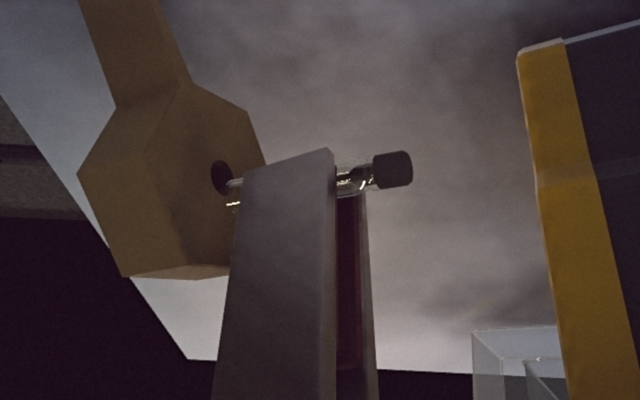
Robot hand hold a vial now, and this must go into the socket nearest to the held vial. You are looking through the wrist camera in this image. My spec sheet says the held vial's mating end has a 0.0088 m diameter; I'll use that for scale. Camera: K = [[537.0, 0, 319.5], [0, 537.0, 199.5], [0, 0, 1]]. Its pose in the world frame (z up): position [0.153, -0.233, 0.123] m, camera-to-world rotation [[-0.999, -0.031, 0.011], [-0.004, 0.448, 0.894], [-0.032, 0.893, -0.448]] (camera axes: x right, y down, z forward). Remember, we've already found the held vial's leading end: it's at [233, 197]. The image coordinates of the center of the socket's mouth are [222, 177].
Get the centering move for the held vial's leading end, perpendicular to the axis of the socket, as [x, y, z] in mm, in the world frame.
[1.2, -2.2, -4.9]
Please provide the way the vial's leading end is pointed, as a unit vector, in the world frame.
[0.88, 0.48, -0.06]
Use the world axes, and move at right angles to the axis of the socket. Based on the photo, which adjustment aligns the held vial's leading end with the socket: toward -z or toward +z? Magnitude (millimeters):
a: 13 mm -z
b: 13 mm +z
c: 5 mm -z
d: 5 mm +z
c
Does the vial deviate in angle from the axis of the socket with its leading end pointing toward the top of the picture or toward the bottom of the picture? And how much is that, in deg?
up, 3°
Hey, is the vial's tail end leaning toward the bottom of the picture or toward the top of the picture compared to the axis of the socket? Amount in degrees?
down, 3°
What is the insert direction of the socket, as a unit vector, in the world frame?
[0.88, 0.48, 0.00]
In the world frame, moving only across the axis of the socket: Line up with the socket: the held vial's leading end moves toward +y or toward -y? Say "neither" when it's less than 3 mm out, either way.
neither
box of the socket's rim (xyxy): [210, 159, 234, 196]
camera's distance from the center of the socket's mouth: 14.2 cm
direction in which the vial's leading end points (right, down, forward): [-0.88, 0.13, 0.46]
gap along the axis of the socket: 2 mm
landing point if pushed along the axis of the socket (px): [226, 198]
